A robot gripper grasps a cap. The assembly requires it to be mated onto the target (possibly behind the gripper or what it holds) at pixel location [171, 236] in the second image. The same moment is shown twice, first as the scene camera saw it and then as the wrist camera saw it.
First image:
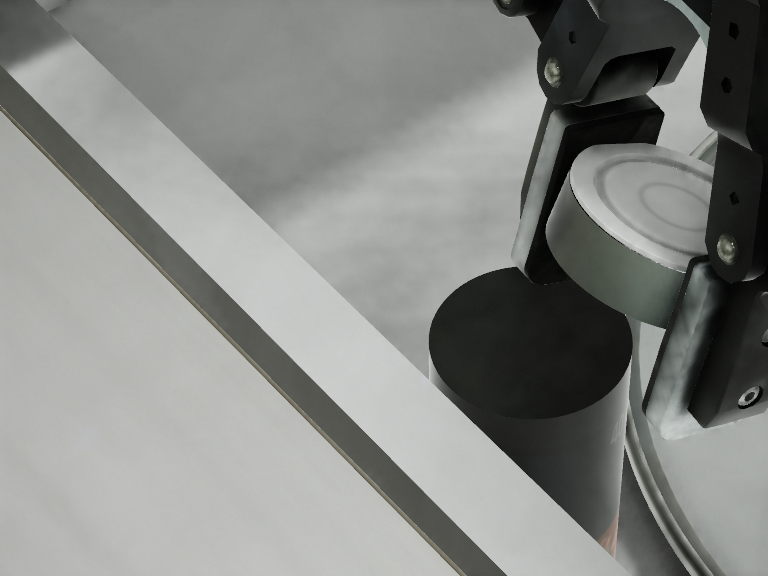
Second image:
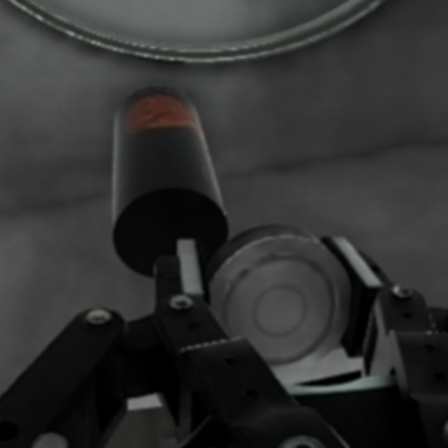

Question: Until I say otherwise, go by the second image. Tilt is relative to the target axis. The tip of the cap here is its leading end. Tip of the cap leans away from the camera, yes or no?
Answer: Yes
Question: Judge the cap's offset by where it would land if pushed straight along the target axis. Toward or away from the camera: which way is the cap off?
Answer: Toward the camera
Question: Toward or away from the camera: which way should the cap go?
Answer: Away from the camera
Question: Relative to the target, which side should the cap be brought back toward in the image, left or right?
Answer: Left
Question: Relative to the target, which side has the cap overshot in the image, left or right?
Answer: Right
